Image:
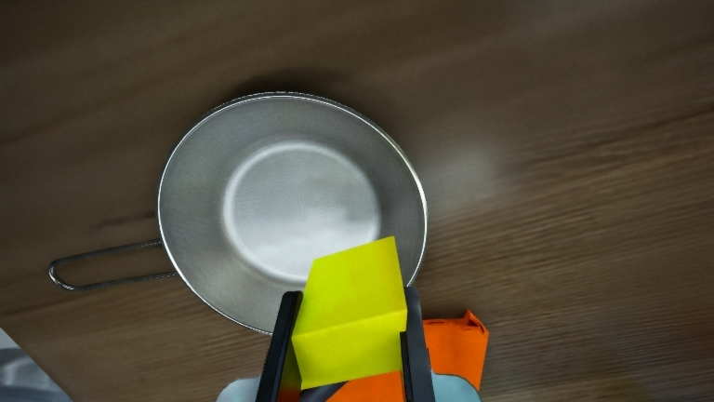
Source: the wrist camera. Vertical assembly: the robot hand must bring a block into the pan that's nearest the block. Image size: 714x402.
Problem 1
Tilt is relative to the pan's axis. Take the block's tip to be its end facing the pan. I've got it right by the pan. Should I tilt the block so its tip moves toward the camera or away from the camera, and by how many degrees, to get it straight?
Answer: Tip away from the camera, 5°
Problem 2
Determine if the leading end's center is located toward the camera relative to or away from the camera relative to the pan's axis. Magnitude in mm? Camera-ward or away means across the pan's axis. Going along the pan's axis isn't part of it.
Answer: Away, 3 mm
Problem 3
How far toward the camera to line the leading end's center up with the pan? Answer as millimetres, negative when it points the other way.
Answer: 3
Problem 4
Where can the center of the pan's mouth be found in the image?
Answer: (295, 237)
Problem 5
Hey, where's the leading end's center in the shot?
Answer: (353, 271)
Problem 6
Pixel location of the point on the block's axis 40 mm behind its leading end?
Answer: (347, 354)
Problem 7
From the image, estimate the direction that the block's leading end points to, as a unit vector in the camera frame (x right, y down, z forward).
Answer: [0.03, -0.42, 0.90]
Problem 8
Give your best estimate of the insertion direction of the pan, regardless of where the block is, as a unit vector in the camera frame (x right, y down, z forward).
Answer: [0.00, -0.34, 0.94]
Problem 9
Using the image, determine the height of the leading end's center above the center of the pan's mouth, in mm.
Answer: 14 mm
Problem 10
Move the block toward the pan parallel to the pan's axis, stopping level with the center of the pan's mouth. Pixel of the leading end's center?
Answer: (353, 255)
